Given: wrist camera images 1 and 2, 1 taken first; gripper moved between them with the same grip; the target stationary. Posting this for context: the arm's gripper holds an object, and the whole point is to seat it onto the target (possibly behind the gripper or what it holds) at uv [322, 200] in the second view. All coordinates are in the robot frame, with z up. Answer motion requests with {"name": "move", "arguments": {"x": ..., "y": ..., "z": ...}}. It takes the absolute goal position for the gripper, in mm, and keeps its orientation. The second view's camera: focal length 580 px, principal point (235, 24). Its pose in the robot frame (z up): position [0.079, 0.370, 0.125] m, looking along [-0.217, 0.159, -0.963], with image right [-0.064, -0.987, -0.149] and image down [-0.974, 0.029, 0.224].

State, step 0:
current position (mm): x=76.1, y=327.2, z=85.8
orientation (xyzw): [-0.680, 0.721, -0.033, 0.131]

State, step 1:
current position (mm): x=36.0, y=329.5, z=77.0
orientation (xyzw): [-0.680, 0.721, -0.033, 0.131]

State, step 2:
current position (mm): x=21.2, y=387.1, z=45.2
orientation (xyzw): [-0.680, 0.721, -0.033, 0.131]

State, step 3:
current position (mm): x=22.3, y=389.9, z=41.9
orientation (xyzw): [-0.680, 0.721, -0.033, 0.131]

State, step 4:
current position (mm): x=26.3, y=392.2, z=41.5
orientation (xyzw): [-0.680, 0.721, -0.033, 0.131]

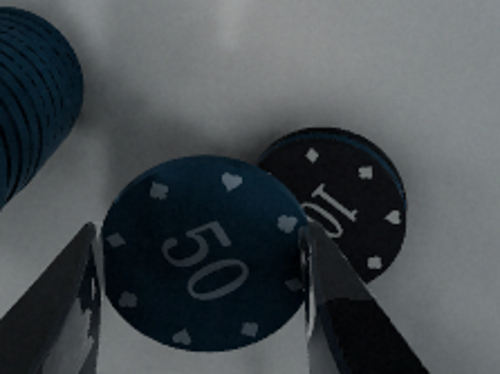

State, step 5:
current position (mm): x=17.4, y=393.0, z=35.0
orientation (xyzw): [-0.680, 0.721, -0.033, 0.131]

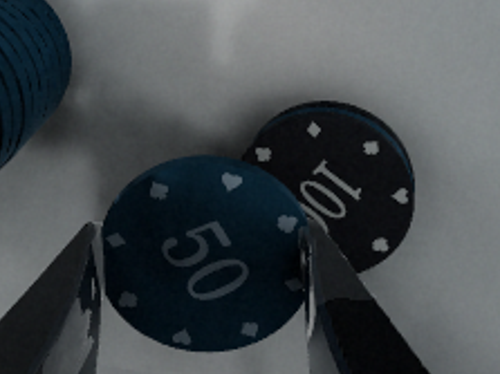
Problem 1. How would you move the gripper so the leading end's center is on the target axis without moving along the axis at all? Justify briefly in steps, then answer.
Now at x=17.4, y=393.0, z=35.0
Move by x=-2.9, y=-20.3, z=0.0
x: 17.4 - 2.9 = 14.5
y: 393.0 - 20.3 = 372.7
z: 35.0 + 0.0 = 35.0
Answer: {"name": "move", "arguments": {"x": 14.5, "y": 372.7, "z": 35.0}}
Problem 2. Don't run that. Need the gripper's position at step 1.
x=36.0, y=329.5, z=77.0
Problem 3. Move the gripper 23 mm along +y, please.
{"name": "move", "arguments": {"x": 17.4, "y": 416.0, "z": 35.0}}
